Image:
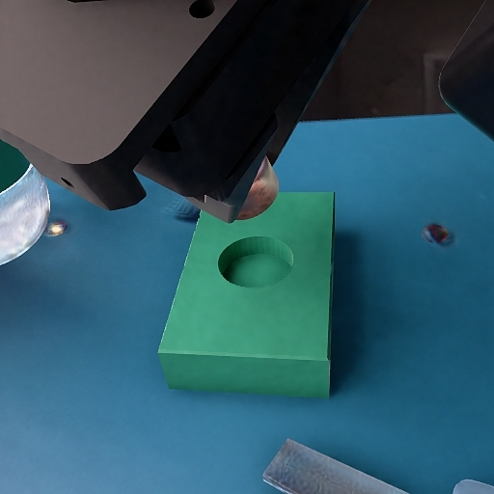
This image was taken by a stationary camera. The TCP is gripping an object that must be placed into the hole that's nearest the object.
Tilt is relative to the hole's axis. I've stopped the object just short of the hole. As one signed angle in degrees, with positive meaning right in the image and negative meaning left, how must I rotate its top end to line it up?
15°
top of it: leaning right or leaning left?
left
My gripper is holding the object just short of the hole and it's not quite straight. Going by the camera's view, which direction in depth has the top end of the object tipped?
Toward the camera
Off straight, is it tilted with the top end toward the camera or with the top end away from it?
Top toward
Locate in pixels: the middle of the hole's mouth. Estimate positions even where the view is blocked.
(255, 260)
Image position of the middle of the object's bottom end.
(247, 192)
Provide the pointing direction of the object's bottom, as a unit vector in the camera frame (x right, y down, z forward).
[0.32, 0.51, 0.80]
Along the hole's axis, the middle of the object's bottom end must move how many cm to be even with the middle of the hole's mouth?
3.04 cm
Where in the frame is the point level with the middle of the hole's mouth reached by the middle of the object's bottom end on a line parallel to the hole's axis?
(255, 259)
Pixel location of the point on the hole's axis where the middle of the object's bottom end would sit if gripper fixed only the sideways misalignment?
(247, 193)
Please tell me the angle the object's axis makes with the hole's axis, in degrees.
20 deg
